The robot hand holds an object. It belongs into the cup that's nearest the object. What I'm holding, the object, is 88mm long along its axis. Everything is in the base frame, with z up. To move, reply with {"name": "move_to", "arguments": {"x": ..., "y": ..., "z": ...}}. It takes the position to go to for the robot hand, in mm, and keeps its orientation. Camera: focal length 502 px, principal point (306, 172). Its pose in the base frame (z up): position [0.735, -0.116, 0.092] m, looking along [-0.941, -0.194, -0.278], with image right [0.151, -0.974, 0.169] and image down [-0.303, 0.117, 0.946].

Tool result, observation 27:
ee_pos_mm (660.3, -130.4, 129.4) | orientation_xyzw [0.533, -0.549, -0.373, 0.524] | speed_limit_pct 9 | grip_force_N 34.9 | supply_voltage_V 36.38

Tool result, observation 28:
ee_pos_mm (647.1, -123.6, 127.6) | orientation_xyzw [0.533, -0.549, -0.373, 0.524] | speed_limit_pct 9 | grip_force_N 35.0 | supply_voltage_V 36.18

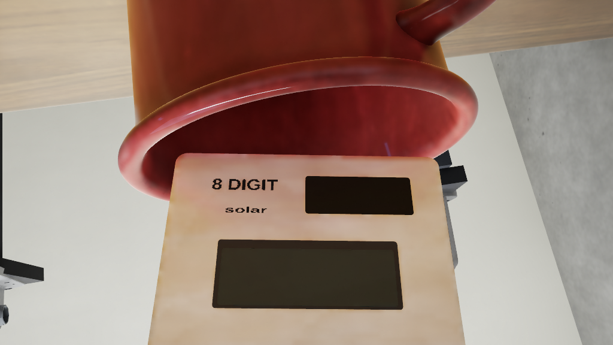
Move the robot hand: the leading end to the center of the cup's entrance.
{"name": "move_to", "arguments": {"x": 625.0, "y": -126.5, "z": 120.9}}
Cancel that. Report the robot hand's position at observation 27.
(660.3, -130.4, 129.4)
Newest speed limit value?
9%
